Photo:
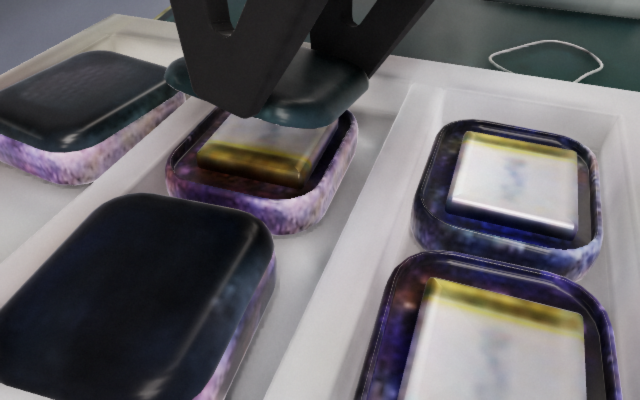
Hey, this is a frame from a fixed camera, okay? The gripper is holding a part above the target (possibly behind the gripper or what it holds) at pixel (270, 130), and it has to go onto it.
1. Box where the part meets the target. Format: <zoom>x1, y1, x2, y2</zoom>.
<zoom>120, 10, 390, 280</zoom>
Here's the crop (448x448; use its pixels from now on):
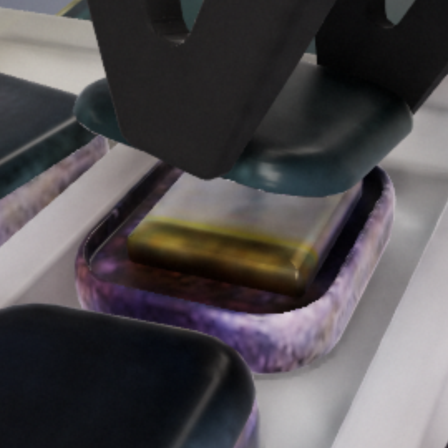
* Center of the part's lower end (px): [257, 116]
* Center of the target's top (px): [250, 200]
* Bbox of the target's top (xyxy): [120, 140, 365, 273]
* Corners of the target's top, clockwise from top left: [207, 140], [365, 169], [302, 273], [120, 235]
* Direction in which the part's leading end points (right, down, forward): [-0.20, 0.84, 0.50]
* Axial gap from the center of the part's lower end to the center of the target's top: 12.6 mm
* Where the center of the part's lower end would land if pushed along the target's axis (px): [259, 194]
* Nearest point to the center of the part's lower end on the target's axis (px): [247, 122]
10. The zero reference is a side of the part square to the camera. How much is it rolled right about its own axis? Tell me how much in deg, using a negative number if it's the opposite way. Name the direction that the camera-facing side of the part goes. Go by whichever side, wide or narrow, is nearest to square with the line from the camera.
-21
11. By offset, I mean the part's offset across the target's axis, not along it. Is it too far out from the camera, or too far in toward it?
Too far out from the camera, 1.5 mm.
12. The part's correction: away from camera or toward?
Toward the camera.
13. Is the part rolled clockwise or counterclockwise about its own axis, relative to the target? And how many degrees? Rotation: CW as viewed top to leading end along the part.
Clockwise, 3°
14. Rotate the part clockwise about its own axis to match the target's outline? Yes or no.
No
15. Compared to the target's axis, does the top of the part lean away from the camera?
Yes
